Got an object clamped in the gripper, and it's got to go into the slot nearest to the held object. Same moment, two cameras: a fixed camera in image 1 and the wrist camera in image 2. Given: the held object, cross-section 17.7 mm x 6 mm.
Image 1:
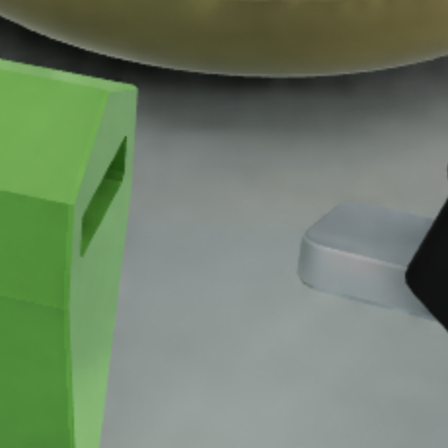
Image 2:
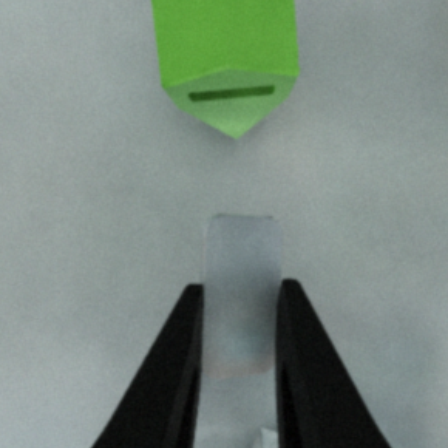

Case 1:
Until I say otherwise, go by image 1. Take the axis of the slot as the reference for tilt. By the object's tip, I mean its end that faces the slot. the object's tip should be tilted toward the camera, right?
yes
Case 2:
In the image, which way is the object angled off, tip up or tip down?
Tip up
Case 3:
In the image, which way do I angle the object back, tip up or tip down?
Tip down
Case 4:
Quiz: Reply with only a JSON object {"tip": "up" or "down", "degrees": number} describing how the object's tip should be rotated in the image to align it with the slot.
{"tip": "down", "degrees": 2}
